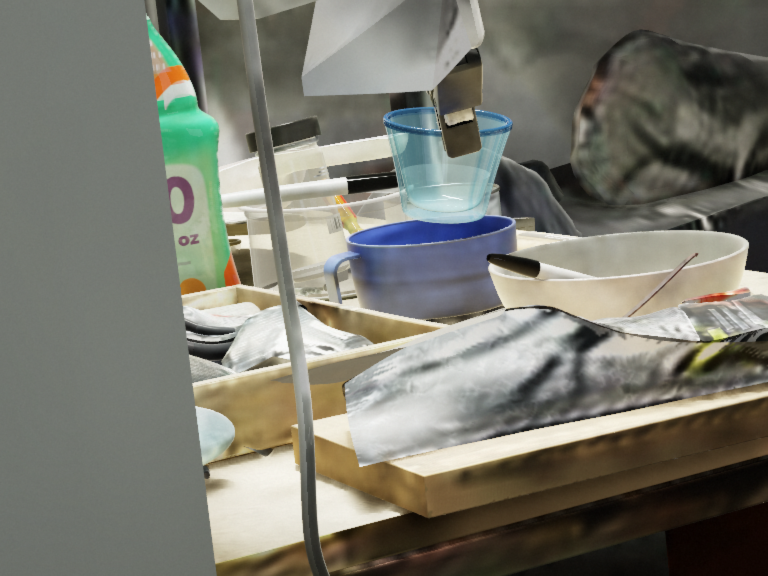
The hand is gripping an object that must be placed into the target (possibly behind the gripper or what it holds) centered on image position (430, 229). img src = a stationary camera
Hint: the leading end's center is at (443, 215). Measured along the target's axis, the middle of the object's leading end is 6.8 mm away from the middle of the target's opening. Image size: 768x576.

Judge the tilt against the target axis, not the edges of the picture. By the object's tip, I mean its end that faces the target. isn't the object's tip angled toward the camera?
no
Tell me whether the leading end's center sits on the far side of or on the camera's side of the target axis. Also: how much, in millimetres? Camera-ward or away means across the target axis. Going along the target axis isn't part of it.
Can't tell exactly from this view: probably between 5.0 mm to the far side and 23.0 mm to the far side. A closer look or another angle would help.
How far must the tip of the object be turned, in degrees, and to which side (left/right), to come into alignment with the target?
8 degrees, right
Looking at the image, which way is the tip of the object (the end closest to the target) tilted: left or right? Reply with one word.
left
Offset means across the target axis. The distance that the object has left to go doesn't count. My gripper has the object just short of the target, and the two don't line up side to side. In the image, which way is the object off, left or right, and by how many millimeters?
Right, 9.2 mm
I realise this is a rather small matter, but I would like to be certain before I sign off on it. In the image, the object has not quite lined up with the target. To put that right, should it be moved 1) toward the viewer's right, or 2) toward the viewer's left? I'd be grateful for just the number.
2
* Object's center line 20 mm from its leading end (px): (445, 184)
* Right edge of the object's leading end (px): (484, 216)
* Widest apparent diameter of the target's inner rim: 166 px
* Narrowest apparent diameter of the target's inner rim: 25 px
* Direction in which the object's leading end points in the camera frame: [-0.03, 0.97, 0.25]
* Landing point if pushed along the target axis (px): (445, 225)
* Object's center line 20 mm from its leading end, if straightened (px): (440, 183)
